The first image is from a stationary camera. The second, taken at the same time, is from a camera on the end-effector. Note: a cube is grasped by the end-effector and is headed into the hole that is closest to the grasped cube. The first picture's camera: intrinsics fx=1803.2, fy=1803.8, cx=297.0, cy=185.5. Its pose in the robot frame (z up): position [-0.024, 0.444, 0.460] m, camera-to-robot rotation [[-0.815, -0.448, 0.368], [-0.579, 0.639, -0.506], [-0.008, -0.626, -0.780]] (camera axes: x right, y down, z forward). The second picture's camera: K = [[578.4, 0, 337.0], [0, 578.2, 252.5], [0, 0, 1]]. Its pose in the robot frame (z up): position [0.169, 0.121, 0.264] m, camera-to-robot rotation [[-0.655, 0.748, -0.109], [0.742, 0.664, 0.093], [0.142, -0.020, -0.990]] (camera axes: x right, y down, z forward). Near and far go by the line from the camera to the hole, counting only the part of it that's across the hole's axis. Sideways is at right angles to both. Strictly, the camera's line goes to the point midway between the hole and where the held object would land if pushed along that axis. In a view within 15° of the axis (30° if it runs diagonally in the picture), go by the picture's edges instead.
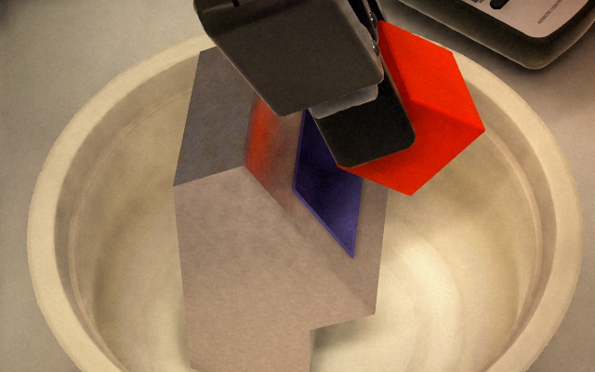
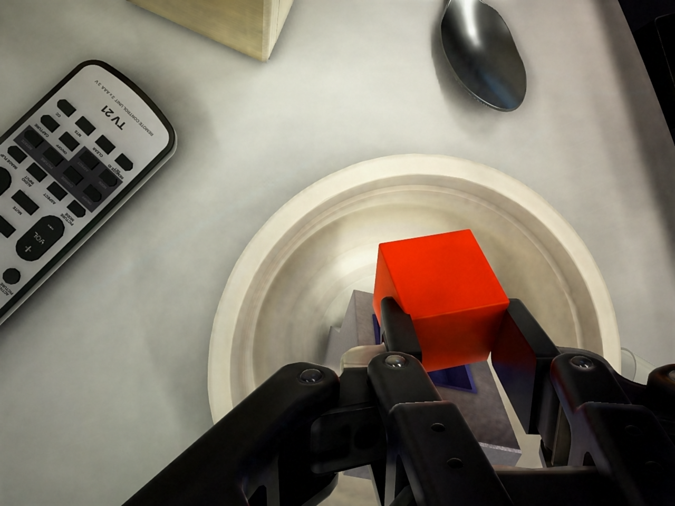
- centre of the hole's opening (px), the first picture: (329, 178)
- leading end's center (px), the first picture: (359, 141)
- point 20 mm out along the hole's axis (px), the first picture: (392, 160)
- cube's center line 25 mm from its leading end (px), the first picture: (422, 85)
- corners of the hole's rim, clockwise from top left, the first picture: (307, 103), (361, 168), (351, 252), (294, 188)
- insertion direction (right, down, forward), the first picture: [-0.85, 0.25, 0.46]
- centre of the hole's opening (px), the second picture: (421, 351)
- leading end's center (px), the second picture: (427, 330)
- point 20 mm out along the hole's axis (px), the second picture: (441, 304)
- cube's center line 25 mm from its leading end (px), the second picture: (438, 279)
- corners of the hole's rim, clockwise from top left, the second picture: (376, 316), (454, 333), (472, 390), (383, 372)
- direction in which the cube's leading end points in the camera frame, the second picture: [-0.01, 0.69, 0.72]
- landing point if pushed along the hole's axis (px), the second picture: (414, 362)
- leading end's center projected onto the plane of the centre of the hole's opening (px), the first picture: (317, 154)
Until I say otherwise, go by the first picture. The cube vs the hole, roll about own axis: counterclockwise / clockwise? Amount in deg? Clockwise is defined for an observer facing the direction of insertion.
counterclockwise, 14.6°
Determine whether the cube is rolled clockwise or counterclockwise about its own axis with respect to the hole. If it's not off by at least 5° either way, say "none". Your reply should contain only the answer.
counterclockwise
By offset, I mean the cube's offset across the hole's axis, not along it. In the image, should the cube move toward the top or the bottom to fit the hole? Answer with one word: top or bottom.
bottom
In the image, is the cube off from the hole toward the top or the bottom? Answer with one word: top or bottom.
top
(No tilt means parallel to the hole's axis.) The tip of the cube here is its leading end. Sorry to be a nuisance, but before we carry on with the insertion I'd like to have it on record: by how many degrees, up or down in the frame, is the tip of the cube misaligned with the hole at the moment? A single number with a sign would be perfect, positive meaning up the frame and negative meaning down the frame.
-22.5°
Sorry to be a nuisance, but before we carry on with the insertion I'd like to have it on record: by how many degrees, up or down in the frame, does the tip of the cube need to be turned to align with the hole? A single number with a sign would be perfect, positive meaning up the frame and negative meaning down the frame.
+22.5°
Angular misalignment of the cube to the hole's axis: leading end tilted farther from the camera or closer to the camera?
farther
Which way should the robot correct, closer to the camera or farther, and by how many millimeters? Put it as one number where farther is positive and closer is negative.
+2.4 mm
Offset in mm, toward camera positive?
2.4 mm
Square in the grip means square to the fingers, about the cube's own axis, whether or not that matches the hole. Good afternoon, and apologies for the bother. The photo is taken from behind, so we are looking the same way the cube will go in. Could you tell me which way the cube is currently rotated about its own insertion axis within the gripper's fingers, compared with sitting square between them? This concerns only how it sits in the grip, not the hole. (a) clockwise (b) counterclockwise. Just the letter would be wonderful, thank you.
b
